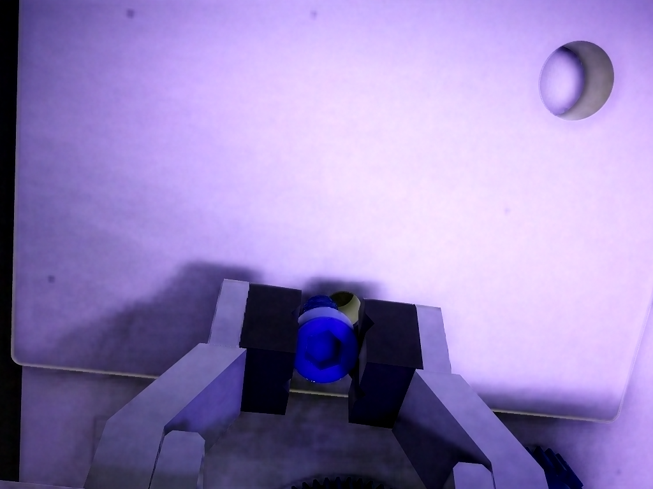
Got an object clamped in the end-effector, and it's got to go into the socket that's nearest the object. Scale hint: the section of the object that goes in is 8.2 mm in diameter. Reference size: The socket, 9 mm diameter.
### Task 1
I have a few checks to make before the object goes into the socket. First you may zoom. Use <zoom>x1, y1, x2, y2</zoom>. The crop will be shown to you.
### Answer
<zoom>250, 250, 400, 400</zoom>
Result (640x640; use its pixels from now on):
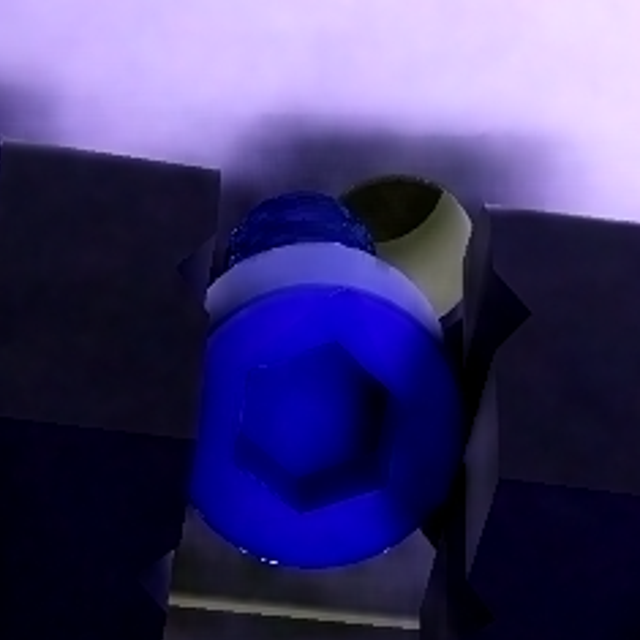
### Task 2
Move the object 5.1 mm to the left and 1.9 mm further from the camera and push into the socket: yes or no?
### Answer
No. That move goes the wrong way. Swing the object's tail end 7° further from the camera, pivoting on its leading end. Shift the object 5.1 mm to the right and 1.9 mm further from the camera. Then guide it straight in.
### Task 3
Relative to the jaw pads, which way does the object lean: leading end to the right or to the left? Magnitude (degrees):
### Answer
1° right
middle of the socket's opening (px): (394,255)
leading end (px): (301,266)
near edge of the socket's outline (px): (378,179)
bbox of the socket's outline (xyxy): [313, 177, 475, 331]
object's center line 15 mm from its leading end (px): (311,341)
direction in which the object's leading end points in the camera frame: [-0.04, -0.13, 0.99]
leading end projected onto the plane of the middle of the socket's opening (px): (297,244)
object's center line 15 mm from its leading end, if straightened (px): (320,377)
